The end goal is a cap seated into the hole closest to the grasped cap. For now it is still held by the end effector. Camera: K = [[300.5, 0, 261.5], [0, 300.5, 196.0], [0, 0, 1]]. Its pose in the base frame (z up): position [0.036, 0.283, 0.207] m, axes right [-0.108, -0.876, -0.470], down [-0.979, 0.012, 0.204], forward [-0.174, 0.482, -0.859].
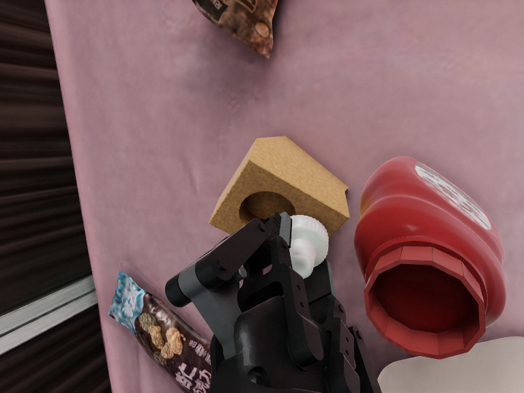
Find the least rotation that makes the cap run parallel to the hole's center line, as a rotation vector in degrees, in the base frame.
[3, -4, 0]
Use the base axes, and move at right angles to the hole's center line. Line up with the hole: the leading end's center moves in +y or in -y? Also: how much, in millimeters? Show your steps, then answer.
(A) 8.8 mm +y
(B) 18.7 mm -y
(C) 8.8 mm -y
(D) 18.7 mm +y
Move right ≈ -25.5 mm, along [-0.18, -0.91, -0.38]
Move away from the camera ≈ -14.9 mm, along [-0.91, 0.30, -0.29]
y: -25.5 × -0.91 + -14.9 × 0.3 = 18.7 mm
So: D
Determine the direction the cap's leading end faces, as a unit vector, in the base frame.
[0.32, 0.25, -0.92]
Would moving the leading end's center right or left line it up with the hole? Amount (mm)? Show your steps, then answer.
Leading end at x=300, y=236, hole at x=267, y=215
Gap along the axis ≈ 2.2 mm
Pushed straight in, it lands at x=300, y=234
Its miss has a component of 35.2 px right
Scale that way ≈ 1.38 px/mm
Offset = 35.2 / 1.38 = 25.5 mm
So: Left, 25.5 mm
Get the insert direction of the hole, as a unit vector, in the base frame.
[0.38, 0.29, -0.88]
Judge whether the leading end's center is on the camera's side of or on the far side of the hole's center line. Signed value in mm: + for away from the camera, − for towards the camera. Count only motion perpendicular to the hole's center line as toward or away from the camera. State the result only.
+14.9
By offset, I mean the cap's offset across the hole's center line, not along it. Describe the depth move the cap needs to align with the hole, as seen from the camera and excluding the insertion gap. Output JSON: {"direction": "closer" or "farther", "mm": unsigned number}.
{"direction": "closer", "mm": 14.9}
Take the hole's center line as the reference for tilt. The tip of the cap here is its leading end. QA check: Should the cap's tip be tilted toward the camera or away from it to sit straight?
The tip should be tilted 3° toward the camera.
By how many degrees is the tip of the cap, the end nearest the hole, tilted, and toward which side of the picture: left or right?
3° to the right
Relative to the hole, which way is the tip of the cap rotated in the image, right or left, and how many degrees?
Right, 3 degrees
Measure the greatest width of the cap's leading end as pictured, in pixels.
55 px
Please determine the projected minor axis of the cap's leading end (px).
43 px
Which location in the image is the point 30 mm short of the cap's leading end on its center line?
x=297, y=265
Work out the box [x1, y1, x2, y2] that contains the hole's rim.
[239, 191, 296, 237]
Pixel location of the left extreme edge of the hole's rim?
x=238, y=212
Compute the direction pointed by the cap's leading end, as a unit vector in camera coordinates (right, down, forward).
[0.18, -0.49, 0.85]
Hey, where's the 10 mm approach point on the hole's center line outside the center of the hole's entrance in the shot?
x=265, y=224
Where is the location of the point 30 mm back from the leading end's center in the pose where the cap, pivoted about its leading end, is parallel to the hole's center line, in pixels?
x=300, y=267
